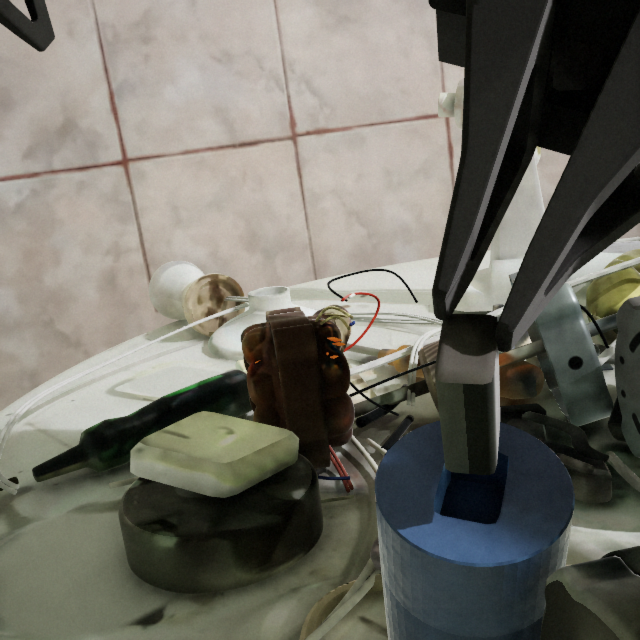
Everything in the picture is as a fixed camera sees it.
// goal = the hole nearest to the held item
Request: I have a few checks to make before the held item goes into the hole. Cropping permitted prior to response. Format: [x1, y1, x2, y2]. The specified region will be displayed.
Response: [260, 210, 640, 590]
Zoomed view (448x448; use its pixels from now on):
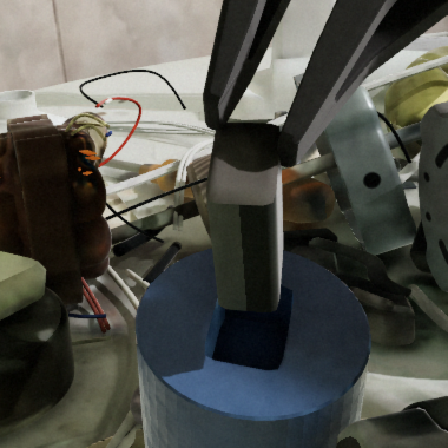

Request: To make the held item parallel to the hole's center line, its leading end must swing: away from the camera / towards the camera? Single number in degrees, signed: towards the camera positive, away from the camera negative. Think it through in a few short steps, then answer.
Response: Leading end at [251, 272]
30 mm back along its center line: [245, 180]
If it were straight, that would be at [254, 164]
The difference has a component of 14.9 px towards the camera
At about 3.04 px/mm, that's 14.9 / 3.04 = 4.9 mm
Its back end leans asin(4.9 / 30) = 9° that way, so its leading end points away from the camera
So: 9

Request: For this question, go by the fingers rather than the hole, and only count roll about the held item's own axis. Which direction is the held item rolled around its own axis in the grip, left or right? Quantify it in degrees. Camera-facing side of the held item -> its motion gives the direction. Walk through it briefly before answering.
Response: Across its leading end, its midline runs from [221, 270] to [281, 274]
Square in the fingers, that would run from [223, 263] to [279, 281]
So it's rolled about 16° right
So: 16° right

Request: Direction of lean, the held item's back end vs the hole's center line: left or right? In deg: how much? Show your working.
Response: Leading end at [251, 272]
30 mm back along its center line: [245, 180]
If it were straight, that would be at [254, 164]
The difference has a component of 9.0 px left
At about 5.13 px/mm, that's 9.0 / 5.13 = 1.8 mm
Its back end leans asin(1.8 / 30) = 3° that way, so its leading end points right
So: 3° left

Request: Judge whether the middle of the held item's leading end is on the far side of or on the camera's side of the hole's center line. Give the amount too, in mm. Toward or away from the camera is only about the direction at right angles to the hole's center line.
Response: 0.3 mm to the camera's side

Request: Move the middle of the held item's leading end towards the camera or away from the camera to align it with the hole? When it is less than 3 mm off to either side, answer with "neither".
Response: neither

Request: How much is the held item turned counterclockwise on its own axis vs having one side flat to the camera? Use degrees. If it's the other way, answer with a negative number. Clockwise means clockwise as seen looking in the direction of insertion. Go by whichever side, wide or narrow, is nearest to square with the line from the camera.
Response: -8

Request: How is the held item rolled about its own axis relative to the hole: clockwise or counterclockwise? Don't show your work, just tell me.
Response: Counterclockwise

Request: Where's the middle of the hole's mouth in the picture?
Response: [250, 321]

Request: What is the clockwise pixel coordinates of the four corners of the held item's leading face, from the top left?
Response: [226, 232], [284, 235], [278, 317], [216, 311]

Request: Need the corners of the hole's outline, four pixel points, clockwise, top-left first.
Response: [223, 276], [295, 288], [280, 373], [200, 357]

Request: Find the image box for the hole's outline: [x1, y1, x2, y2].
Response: [200, 276, 295, 373]

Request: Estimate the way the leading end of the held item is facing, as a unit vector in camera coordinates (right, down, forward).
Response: [0.18, 0.72, 0.67]

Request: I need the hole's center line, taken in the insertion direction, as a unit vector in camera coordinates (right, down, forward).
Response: [0.10, 0.82, 0.56]

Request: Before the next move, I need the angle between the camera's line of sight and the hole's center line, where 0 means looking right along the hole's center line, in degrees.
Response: 43

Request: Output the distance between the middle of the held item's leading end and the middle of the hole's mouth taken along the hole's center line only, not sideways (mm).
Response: 15.9

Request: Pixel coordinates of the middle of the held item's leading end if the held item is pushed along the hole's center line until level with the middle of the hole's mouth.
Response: [249, 322]
